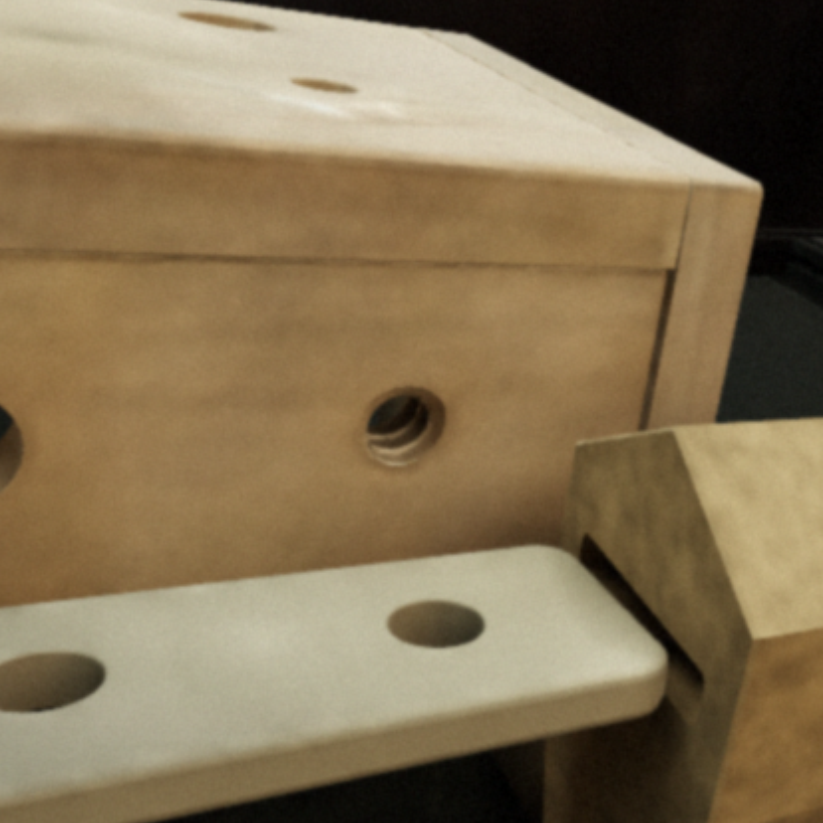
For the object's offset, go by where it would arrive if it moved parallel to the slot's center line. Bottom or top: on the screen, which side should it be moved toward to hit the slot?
bottom

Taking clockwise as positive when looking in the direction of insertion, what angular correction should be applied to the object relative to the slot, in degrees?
5°

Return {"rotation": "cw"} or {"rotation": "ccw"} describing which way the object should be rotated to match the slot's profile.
{"rotation": "cw"}

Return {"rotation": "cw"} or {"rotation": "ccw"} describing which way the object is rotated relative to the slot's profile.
{"rotation": "ccw"}

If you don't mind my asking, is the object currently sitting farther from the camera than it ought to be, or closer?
farther

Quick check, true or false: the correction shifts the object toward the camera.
True

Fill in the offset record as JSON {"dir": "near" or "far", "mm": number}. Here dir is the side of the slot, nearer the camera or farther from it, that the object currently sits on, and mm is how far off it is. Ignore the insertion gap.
{"dir": "far", "mm": 2}
